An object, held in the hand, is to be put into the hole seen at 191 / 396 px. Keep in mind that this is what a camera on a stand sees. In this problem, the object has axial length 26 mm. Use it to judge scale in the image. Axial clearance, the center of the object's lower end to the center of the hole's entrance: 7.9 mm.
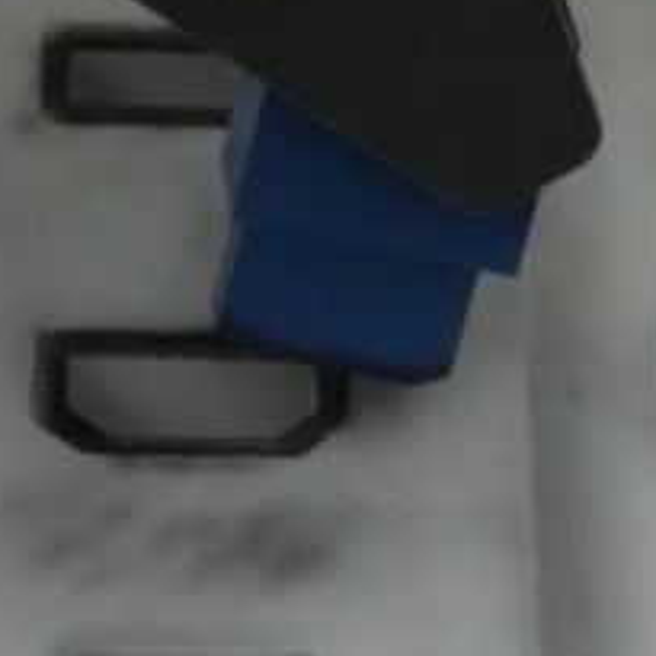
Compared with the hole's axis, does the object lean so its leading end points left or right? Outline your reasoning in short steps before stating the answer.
Leading end at (331, 347)
10 mm back along its center line: (365, 222)
If it were straight, that would be at (337, 242)
The difference has a component of 28.1 px right
At about 13.99 px/mm, that's 28.1 / 13.99 = 2.0 mm
Its top leans asin(2.0 / 10) = 12° that way, so its leading end points left
Answer: left
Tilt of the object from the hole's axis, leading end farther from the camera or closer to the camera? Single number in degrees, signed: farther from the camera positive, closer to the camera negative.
-19
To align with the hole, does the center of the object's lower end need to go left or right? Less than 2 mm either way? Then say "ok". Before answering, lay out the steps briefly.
Leading end at (331, 347), hole at (191, 396)
Gap along the axis ≈ 7.9 mm
Pushed straight in, it lands at (327, 427)
Its miss has a component of 137.1 px right
Scale that way ≈ 13.6 px/mm
Offset = 137.1 / 13.6 = 10.1 mm
Answer: left
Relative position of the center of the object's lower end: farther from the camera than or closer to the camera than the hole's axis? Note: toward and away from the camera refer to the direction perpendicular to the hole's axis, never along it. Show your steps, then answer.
Leading end at (331, 347), hole at (191, 396)
Gap along the axis ≈ 7.9 mm
Pushed straight in, it lands at (327, 427)
Its miss has a component of 25.8 px closer to the camera
Scale that way ≈ 9.17 px/mm
Offset = 25.8 / 9.17 = 2.8 mm
Answer: closer
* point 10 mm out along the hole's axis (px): (194, 293)
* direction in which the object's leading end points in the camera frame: [-0.25, 0.87, 0.42]
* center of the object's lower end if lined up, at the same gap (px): (193, 315)
